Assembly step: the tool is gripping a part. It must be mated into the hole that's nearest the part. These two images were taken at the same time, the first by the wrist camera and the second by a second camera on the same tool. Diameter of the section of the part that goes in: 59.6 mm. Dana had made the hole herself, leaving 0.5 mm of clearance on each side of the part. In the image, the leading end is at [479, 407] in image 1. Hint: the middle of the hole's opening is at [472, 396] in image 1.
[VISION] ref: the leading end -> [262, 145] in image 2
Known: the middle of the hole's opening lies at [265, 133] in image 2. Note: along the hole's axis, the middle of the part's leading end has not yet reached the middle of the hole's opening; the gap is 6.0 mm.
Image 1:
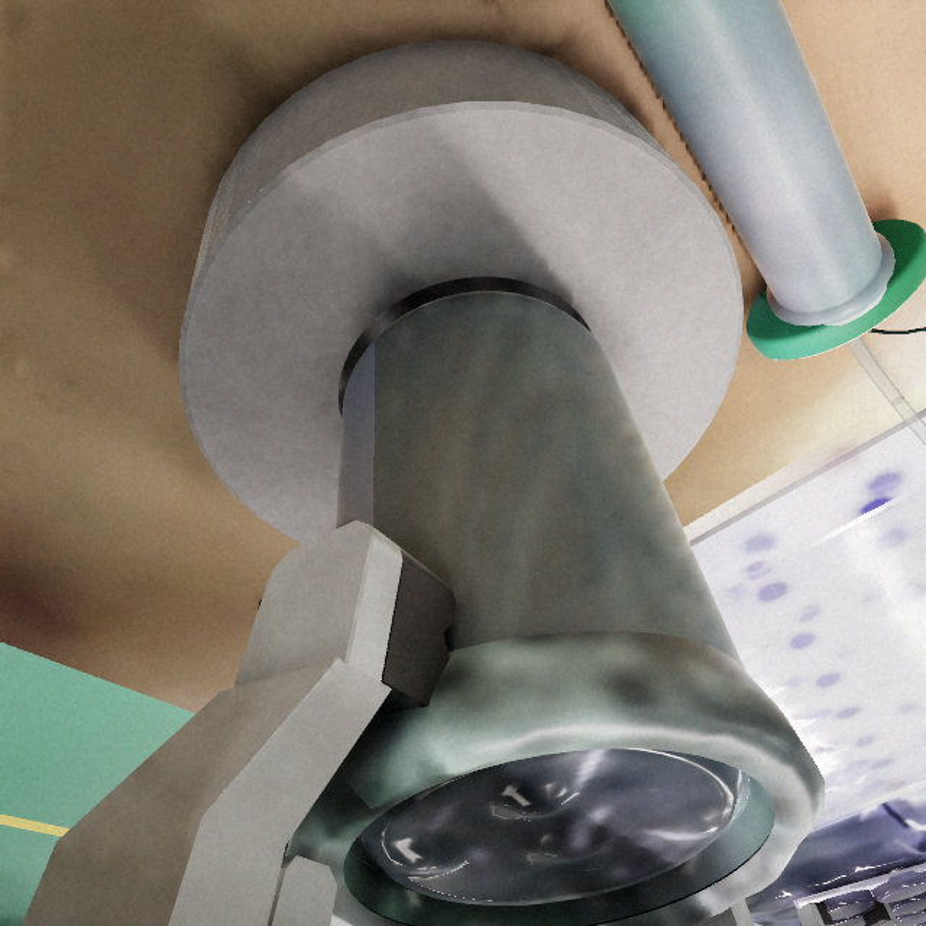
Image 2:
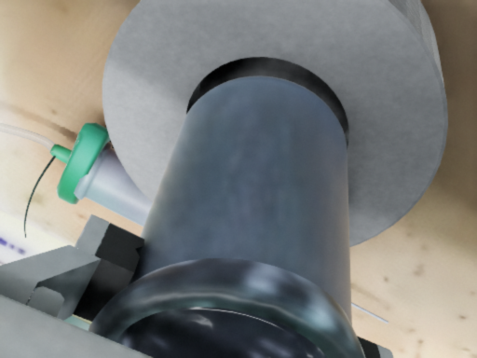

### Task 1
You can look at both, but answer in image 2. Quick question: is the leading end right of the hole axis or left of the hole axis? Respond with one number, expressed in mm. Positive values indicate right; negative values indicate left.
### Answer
0.4

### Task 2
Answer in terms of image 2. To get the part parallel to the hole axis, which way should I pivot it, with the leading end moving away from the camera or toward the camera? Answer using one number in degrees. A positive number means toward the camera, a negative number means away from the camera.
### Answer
0

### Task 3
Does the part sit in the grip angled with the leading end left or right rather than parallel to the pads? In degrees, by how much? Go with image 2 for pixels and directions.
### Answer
0°

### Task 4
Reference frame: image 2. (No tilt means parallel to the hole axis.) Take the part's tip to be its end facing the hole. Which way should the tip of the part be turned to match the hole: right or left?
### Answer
Right

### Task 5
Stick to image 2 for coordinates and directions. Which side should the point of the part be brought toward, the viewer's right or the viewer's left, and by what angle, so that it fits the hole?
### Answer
The viewer's right, 4°

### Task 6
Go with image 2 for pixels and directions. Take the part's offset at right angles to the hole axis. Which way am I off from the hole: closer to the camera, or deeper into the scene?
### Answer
Deeper into the scene.

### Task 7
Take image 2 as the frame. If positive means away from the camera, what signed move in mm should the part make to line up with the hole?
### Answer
-1.5 mm
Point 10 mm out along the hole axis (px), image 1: [479, 424]
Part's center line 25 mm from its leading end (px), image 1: [492, 482]
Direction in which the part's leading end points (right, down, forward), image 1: [-0.09, -0.65, 0.76]
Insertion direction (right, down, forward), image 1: [-0.15, -0.68, 0.72]
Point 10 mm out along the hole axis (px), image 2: [260, 148]
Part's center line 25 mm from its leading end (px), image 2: [255, 189]
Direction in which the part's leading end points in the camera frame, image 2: [0.13, -0.62, 0.77]
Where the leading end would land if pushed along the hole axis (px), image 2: [265, 136]
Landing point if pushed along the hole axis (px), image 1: [474, 390]

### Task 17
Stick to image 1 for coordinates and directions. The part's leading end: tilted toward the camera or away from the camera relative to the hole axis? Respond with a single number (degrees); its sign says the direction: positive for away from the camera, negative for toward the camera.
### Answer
3

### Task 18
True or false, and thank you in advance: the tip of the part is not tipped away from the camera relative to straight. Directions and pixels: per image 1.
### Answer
False
